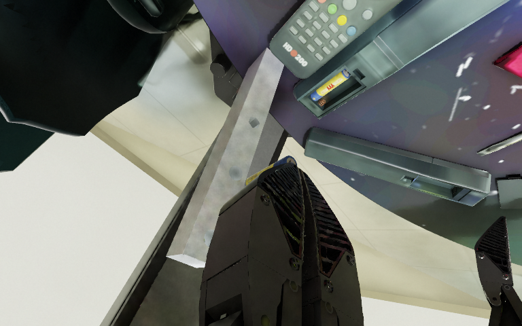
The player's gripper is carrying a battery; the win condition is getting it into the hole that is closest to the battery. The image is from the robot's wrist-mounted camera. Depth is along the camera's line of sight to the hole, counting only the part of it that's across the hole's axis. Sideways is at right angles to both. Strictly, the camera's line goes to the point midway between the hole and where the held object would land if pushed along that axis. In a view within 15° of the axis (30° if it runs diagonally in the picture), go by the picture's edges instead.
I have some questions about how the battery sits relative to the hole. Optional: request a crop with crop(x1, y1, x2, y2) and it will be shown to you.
crop(180, 140, 280, 240)
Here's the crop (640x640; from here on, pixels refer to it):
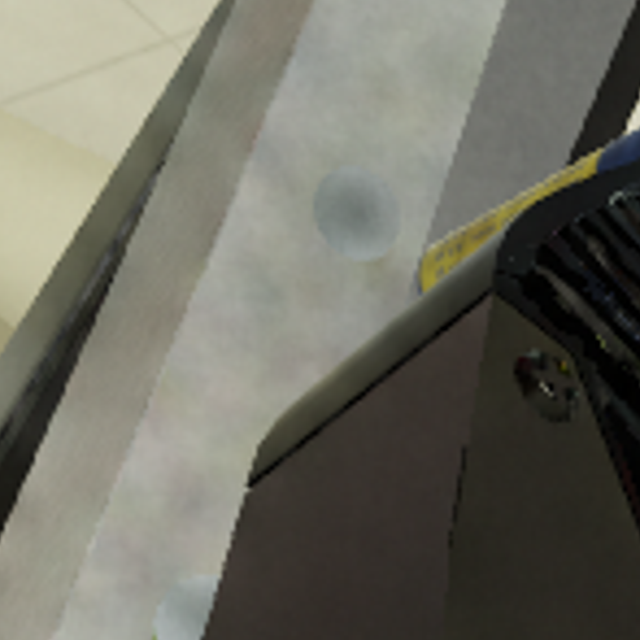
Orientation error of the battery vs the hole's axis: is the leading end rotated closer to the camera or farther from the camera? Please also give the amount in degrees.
5 deg closer
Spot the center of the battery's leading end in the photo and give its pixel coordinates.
[452, 286]
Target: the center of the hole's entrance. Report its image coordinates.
[357, 213]
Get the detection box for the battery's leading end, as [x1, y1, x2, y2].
[413, 242, 490, 331]
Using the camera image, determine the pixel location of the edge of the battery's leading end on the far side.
[483, 269]
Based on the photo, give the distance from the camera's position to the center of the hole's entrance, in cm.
20.4 cm
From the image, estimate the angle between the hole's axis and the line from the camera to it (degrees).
33
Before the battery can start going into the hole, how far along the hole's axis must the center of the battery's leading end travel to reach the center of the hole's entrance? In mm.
12.3 mm
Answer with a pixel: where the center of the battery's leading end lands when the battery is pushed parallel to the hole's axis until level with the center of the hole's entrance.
[398, 312]
